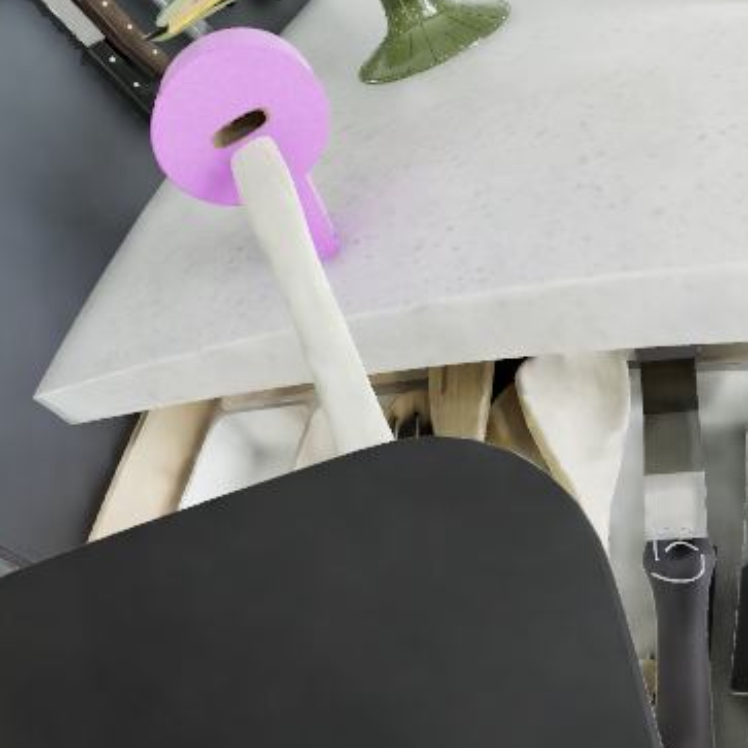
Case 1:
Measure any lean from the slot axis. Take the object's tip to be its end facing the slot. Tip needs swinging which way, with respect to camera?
Away from the camera.
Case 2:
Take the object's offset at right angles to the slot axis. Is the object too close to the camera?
No.
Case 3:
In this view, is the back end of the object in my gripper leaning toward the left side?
No
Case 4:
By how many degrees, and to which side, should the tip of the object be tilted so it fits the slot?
5° to the right
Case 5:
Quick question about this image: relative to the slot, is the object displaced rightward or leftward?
It's displaced rightward.
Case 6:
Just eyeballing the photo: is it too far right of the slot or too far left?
It's too far right.
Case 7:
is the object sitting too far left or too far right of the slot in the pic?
too far right
